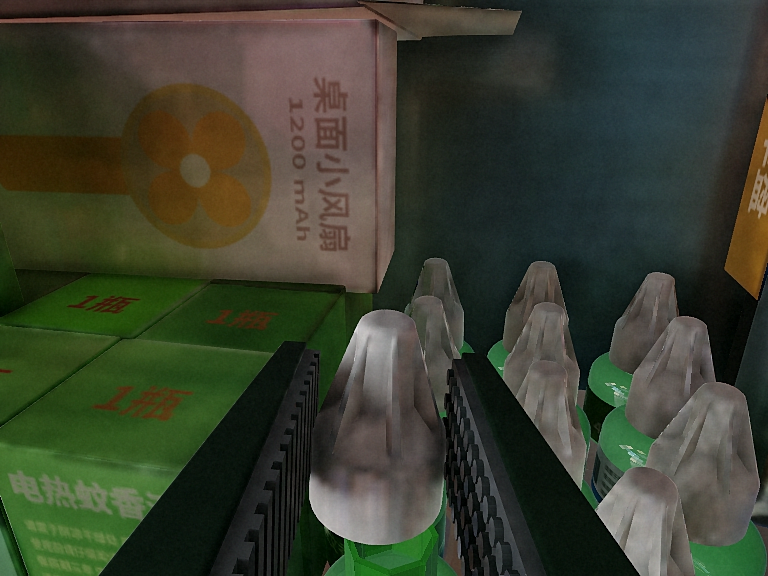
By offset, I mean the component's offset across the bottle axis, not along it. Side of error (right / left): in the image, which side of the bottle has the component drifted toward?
Left
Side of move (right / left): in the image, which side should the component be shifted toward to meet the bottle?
Right
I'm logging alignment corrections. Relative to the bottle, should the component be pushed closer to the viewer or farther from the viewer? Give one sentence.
It should be pushed farther from the viewer.
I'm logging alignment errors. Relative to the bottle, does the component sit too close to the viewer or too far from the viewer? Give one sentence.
It sits too close to the viewer.
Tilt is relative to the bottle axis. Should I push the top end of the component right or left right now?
Left
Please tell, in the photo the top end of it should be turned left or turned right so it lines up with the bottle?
left
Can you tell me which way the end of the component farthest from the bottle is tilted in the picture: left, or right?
Right
